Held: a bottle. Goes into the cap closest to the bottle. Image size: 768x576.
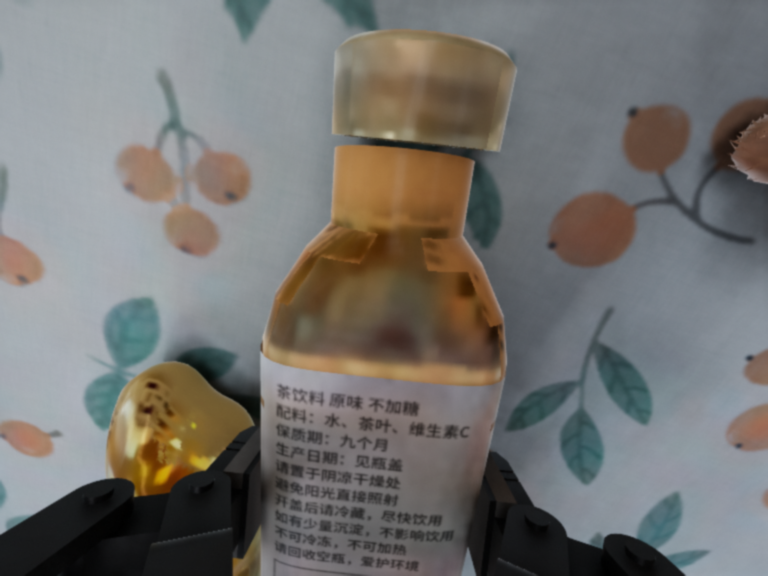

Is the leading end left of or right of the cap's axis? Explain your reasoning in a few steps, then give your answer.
Leading end at [404, 156], cap at [414, 142]
Gap along the axis ≈ 3.3 mm
Pushed straight in, it lands at [406, 142]
Its miss has a component of 9.0 px left
Scale that way ≈ 4.06 px/mm
Offset = 9.0 / 4.06 = 2.2 mm
Answer: Left
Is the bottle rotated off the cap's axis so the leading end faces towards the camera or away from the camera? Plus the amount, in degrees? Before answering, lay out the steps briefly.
Leading end at [404, 156]
50 mm back along its center line: [384, 336]
If it were straight, that would be at [385, 328]
The difference has a component of 9.2 px towards the camera
At about 1.66 px/mm, that's 9.2 / 1.66 = 5.5 mm
Its rear end leans asin(5.5 / 50) = 6° that way, so its leading end points away from the camera
Answer: Away, 6 degrees
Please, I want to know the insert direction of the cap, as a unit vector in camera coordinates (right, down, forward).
[0.10, -0.92, -0.38]
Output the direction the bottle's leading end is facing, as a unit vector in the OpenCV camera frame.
[0.10, -0.96, -0.28]
